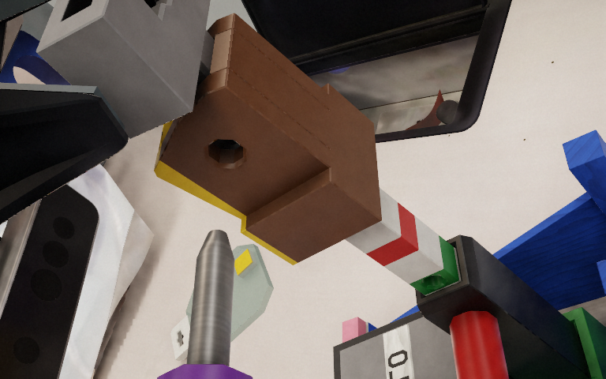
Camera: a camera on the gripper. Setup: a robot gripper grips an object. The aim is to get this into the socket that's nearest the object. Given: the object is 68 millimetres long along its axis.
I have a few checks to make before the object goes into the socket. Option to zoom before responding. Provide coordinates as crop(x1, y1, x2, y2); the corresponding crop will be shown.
crop(110, 69, 420, 379)
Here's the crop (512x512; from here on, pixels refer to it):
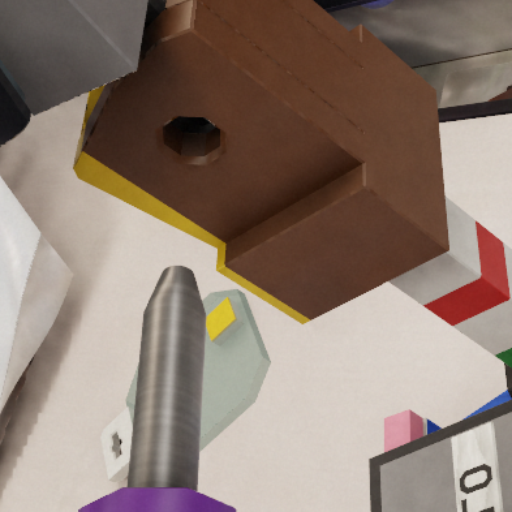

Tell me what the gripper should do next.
Move the object 2 mm away from the camera. Then push it straight in.
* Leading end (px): [178, 273]
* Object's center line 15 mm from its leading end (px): [169, 386]
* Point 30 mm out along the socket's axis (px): [170, 336]
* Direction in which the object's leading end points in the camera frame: [-0.02, -0.76, 0.65]
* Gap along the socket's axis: 23 mm
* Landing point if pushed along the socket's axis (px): [193, 130]
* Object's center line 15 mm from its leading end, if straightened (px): [166, 386]
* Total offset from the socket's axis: 2 mm
